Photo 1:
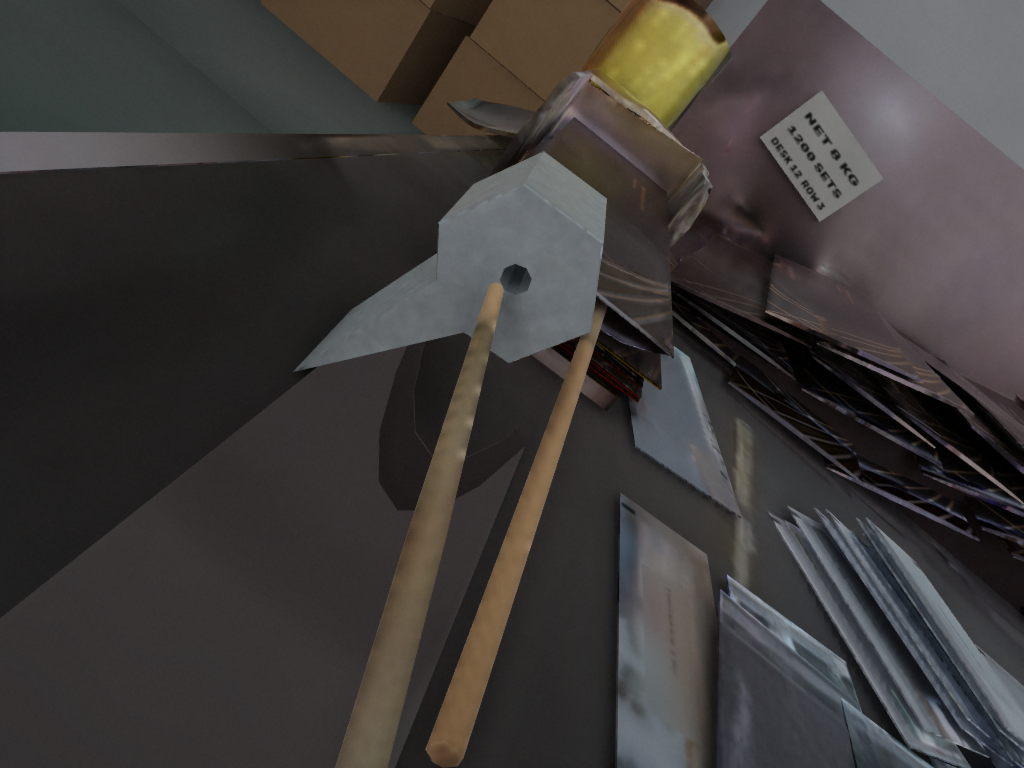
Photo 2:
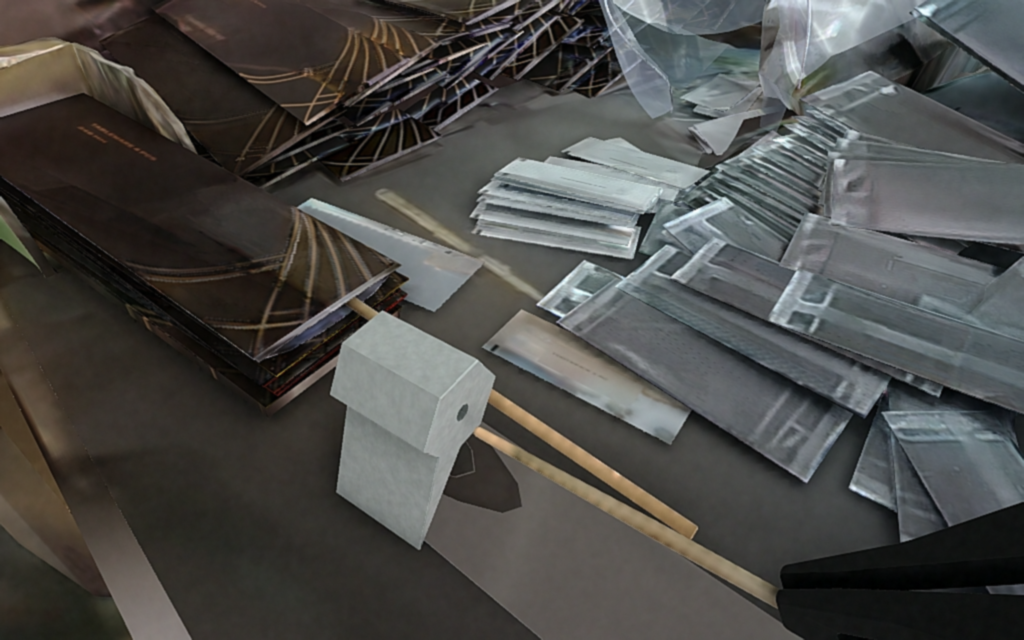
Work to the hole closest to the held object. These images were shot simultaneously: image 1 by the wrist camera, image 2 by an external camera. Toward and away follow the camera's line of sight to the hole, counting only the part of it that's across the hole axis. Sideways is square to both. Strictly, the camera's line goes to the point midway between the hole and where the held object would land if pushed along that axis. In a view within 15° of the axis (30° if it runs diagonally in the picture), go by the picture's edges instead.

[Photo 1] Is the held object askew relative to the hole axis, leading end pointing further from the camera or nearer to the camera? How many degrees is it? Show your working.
Leading end at [496, 287]
50 mm back along its center line: [443, 476]
If it were straight, that would be at [439, 409]
The difference has a component of 65.5 px further from the camera
At about 6.26 px/mm, that's 65.5 / 6.26 = 10.5 mm
Its back end leans asin(10.5 / 50) = 12° that way, so its leading end points nearer to the camera
So: nearer, 12°
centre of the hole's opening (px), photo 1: [515, 279]
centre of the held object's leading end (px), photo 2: [475, 430]
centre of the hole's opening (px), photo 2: [462, 412]
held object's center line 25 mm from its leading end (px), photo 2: [545, 469]
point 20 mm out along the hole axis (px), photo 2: [514, 441]
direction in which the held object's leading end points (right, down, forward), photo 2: [-0.87, -0.45, 0.18]
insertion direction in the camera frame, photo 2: [-0.83, -0.39, 0.40]
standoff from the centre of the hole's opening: 6.9 mm
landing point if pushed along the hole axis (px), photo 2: [457, 420]
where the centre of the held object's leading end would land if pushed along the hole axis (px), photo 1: [501, 276]
